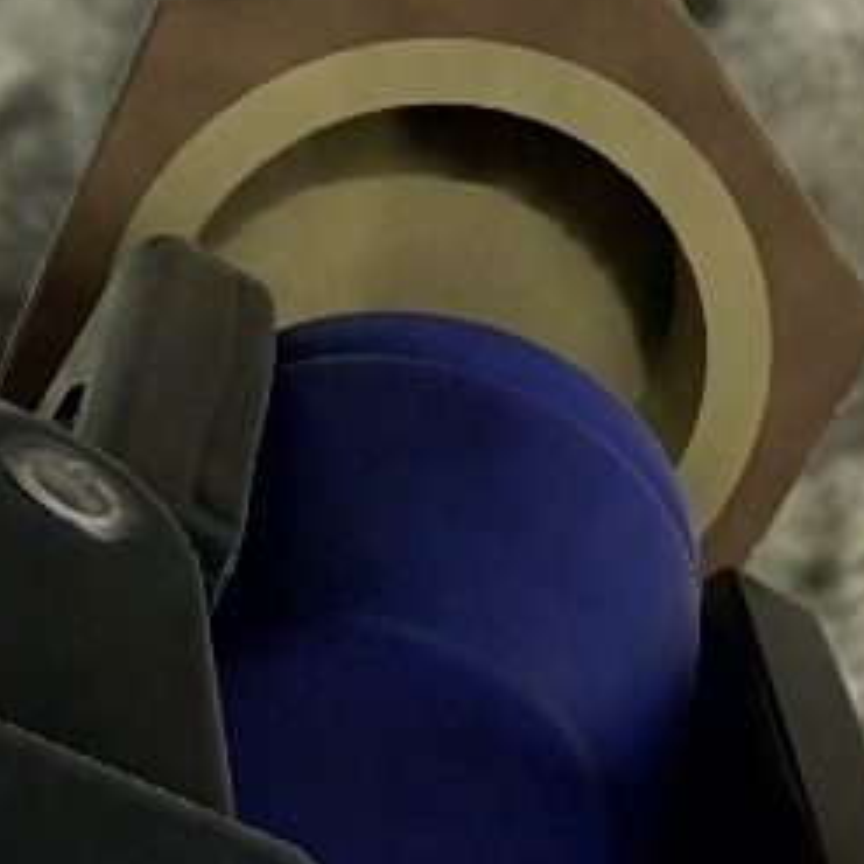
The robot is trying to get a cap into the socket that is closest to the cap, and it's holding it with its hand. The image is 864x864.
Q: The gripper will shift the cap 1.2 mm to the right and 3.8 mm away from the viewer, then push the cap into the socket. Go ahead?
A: Not yet. That move goes the wrong way. Tilt the cap's back end 12.7° to the right and 12.6° toward the viewer, pivoting on its leading end. Shift the cap 1.2 mm to the right and 3.8 mm toward the viewer. Then slide it straight in.
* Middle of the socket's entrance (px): (433, 368)
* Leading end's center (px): (424, 521)
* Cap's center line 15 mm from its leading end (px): (372, 711)
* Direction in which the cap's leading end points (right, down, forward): [0.22, -0.59, 0.78]
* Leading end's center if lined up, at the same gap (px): (441, 457)
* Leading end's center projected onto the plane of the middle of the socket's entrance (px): (417, 428)
